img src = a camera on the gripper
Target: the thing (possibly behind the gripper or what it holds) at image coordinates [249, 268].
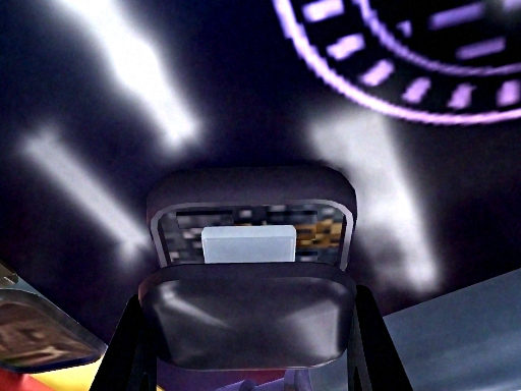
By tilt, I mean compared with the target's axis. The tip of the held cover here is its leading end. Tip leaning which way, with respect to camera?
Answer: Away from the camera.
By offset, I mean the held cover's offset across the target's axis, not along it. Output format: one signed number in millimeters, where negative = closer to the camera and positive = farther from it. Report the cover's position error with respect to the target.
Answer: -2
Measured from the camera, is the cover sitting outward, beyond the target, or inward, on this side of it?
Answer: Inward
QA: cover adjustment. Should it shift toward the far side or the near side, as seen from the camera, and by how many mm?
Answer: Far side, 2 mm
